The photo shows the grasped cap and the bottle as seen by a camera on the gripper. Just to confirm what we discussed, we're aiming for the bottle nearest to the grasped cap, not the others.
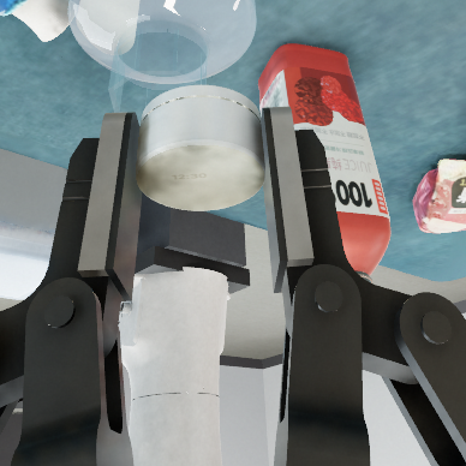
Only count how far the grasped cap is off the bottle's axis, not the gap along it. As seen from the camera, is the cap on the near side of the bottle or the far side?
far

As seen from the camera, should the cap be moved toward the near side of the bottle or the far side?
near

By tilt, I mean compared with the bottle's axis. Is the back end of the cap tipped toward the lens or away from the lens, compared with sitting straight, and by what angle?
Toward the lens, 2.8°

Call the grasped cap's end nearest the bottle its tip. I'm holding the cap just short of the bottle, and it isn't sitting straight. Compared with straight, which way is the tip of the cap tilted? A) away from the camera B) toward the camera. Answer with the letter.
A

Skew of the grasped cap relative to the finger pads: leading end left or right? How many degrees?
Right, 0.2 degrees

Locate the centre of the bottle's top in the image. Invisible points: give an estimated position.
(159, 100)

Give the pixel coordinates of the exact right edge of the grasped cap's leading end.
(260, 124)

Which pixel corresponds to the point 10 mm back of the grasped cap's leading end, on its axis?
(201, 155)

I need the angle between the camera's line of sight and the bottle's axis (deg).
54.2 degrees

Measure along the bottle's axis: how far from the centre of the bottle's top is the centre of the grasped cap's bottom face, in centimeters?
0.42 cm

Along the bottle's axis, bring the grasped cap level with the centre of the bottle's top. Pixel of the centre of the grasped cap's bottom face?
(201, 109)

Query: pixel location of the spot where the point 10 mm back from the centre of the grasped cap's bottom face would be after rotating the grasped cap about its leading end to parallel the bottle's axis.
(201, 156)
